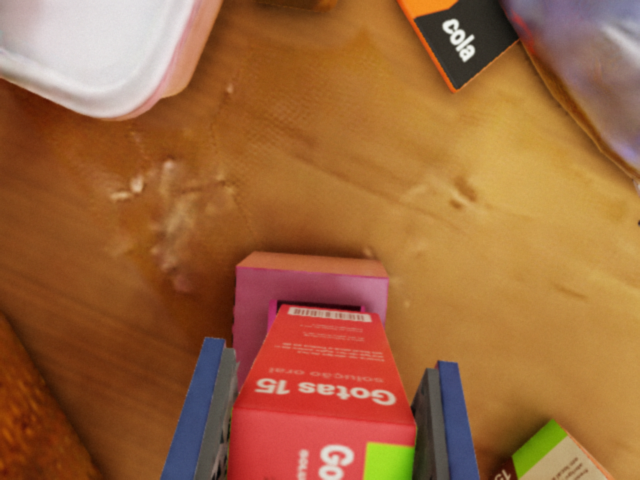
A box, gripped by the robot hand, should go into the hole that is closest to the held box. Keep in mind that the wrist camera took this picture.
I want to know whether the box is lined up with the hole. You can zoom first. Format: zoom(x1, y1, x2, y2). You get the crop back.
zoom(190, 210, 460, 480)
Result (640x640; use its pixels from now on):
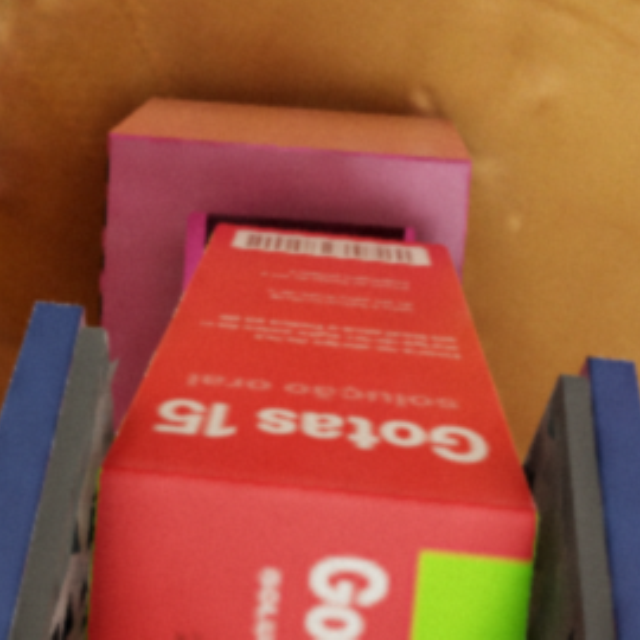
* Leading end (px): (319, 367)
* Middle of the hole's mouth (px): (292, 351)
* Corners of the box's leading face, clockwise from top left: (216, 222), (448, 244), (421, 510), (193, 487)
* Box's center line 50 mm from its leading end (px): (309, 520)
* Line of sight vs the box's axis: 18°
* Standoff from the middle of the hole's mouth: 7.4 mm
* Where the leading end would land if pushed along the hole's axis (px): (321, 350)
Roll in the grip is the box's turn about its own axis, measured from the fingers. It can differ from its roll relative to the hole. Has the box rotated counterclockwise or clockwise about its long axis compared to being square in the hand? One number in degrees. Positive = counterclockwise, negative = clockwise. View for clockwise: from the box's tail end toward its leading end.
1
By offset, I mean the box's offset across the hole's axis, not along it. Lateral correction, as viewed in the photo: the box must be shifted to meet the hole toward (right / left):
Left
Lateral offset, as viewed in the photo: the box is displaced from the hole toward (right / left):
Right
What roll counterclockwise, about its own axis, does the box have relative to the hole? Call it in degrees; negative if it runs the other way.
-1
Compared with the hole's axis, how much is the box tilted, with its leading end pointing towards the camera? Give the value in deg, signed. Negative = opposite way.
-1
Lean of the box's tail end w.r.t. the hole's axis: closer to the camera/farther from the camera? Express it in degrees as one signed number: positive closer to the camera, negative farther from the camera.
1
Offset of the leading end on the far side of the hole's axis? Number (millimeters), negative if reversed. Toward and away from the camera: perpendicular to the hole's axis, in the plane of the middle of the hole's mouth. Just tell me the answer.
-0.6
